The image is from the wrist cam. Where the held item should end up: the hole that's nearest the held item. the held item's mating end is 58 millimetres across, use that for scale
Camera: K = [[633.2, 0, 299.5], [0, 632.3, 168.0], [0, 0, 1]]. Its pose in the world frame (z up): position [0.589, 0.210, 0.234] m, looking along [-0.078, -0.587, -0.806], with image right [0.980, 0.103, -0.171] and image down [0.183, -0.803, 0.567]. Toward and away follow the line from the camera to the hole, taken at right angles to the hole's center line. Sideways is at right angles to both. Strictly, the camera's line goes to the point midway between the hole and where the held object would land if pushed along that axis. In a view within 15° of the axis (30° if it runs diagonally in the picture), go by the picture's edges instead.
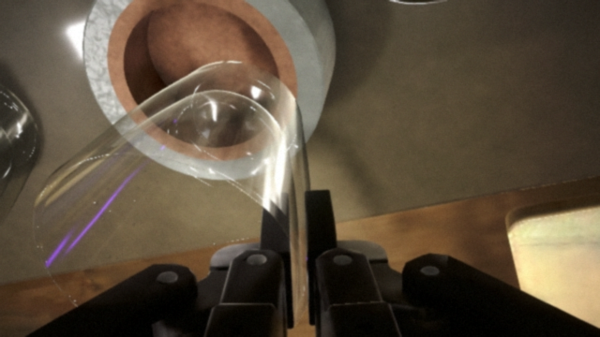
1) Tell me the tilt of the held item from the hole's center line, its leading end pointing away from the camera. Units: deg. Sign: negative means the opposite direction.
-1.8
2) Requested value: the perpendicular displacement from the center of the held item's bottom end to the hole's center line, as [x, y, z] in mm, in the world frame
[-17.6, 6.0, 0.0]
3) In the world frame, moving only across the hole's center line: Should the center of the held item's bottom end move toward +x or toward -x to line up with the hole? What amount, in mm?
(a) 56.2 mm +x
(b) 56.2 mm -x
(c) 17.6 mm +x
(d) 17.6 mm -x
d
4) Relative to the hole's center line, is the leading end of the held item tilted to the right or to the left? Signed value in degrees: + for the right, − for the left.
-1.1
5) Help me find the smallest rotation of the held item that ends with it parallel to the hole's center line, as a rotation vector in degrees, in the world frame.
[-2, 0, 0]
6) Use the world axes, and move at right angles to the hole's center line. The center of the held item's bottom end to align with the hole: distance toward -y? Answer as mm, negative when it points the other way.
-6.0
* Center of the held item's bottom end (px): (238, 117)
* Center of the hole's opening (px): (201, 79)
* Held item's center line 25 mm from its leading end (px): (220, 158)
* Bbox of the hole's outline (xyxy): [123, 2, 280, 147]
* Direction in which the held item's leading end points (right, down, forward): [0.17, -0.60, 0.78]
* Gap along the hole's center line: 11.5 mm
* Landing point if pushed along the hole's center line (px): (246, 102)
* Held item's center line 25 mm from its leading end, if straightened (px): (219, 155)
